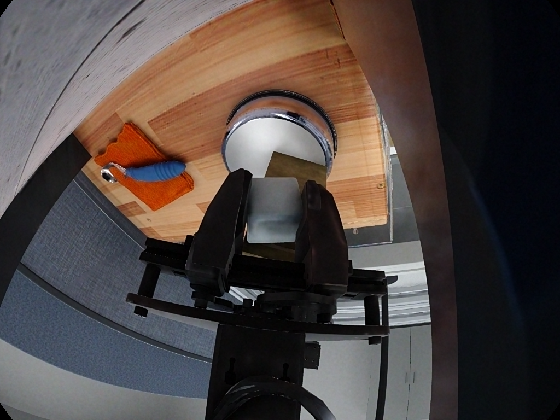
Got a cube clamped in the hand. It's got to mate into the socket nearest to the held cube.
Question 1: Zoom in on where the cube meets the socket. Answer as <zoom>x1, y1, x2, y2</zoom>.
<zoom>200, 140, 350, 290</zoom>
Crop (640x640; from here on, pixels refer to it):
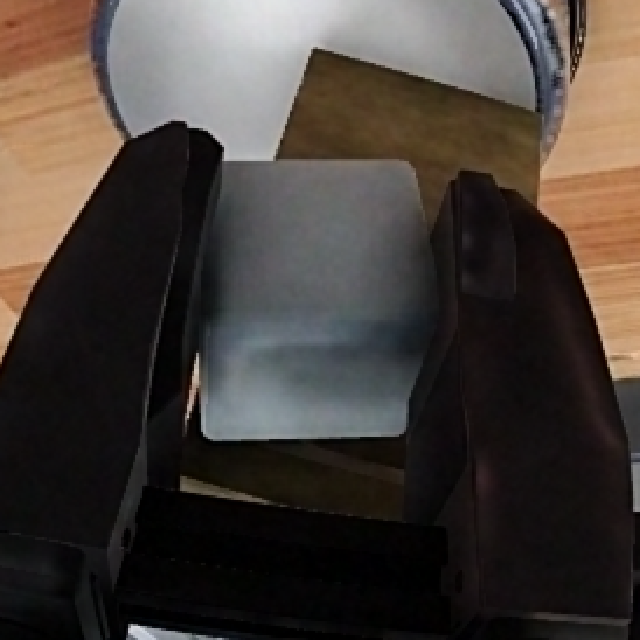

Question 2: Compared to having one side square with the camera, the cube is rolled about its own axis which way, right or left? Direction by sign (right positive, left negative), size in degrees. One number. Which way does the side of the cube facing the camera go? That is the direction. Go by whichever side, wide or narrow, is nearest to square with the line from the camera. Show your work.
Across its leading end, its midline runs from (196, 363) to (392, 359)
Square to the camera, that would run from (198, 345) to (393, 377)
So it's rolled about 13° right
Final answer: 13

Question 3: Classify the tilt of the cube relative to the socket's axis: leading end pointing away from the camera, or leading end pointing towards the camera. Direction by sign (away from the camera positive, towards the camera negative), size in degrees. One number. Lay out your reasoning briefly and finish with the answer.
Leading end at (296, 361)
20 mm back along its center line: (312, 260)
If it were straight, that would be at (329, 261)
The difference has a component of 3.9 px towards the camera
At about 6.91 px/mm, that's 3.9 / 6.91 = 0.6 mm
Its tail end leans asin(0.6 / 20) = 2° that way, so its leading end points away from the camera
Final answer: 2

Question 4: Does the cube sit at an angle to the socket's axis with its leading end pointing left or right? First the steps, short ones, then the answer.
Leading end at (296, 361)
20 mm back along its center line: (312, 260)
If it were straight, that would be at (329, 261)
The difference has a component of 15.8 px left
At about 9.12 px/mm, that's 15.8 / 9.12 = 1.7 mm
Its tail end leans asin(1.7 / 20) = 5° that way, so its leading end points right
Final answer: Right

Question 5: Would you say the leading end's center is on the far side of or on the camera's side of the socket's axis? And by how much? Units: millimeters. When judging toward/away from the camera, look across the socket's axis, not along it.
4.6 mm to the camera's side

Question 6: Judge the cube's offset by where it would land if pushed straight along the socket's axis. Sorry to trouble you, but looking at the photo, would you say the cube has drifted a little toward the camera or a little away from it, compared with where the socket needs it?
toward

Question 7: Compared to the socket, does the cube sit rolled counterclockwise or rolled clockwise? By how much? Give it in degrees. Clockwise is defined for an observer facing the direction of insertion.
17° counterclockwise

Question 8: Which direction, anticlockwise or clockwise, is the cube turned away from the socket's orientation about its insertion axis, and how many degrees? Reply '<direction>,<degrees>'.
anticlockwise,17

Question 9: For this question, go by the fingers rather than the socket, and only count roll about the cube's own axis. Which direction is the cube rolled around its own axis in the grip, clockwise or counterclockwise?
Counterclockwise

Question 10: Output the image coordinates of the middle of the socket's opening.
(370, 370)

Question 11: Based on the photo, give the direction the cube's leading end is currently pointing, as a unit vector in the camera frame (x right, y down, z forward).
[-0.13, 0.60, 0.79]

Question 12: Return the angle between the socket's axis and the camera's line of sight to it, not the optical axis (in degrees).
36

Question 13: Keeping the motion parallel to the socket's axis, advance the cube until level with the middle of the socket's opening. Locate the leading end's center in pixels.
(292, 371)

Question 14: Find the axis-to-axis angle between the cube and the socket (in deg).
5
